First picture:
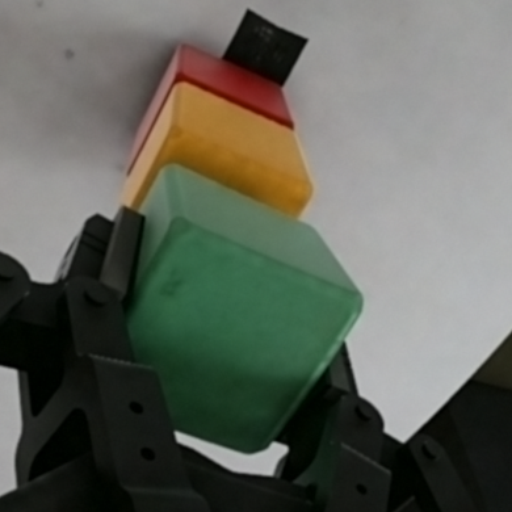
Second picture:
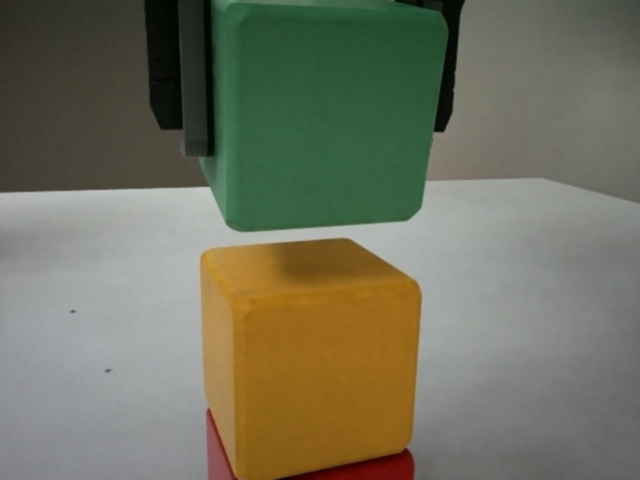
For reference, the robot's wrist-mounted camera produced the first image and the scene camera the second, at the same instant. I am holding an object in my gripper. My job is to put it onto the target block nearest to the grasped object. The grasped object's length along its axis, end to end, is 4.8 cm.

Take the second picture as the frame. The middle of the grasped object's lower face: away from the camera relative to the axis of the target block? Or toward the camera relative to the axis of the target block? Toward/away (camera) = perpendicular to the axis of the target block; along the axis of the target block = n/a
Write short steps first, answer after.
The second picture: leading end at (301, 192), target block at (303, 263)
The first picture: leading end at (203, 266), target block at (210, 225)
Let g be the gap along the axis, d the offset away from the second picture's camera, and s the offset to the right in the second picture
s ≈ -0.7 mm
In the second picture it looks 18.5 mm out along the axis: 0.96 g + 0.3 d = 18.5
In the first picture it looks -2.1 mm across the axis (right is positive): -0.72 d - 0.69 s = -2.1
Solving: g = 18.1 mm, d = 3.6 mm
Final answer: away
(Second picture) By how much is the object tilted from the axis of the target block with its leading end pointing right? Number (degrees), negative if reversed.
-3
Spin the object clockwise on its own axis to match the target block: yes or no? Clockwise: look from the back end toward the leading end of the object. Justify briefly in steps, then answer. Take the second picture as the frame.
Across its leading end, its midline runs from (211, 197) to (383, 188)
Matched to the target block, that would run from (212, 198) to (382, 187)
So it's rolled about 2° clockwise
Final answer: no
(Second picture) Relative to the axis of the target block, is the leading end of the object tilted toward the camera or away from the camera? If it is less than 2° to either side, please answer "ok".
away
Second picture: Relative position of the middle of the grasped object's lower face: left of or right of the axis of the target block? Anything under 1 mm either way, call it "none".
none
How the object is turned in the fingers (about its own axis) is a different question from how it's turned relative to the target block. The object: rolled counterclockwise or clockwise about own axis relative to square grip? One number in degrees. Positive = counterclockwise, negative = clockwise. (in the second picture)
2
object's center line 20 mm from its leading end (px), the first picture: (210, 298)
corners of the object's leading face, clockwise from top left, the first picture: (166, 157), (317, 227), (235, 360), (88, 300)
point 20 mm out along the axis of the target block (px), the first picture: (210, 261)
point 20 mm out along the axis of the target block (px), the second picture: (304, 188)
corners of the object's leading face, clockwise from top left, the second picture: (198, 166), (353, 161), (421, 223), (228, 237)
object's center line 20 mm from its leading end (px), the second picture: (305, 118)
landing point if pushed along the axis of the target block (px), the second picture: (300, 259)
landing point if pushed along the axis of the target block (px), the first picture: (203, 233)
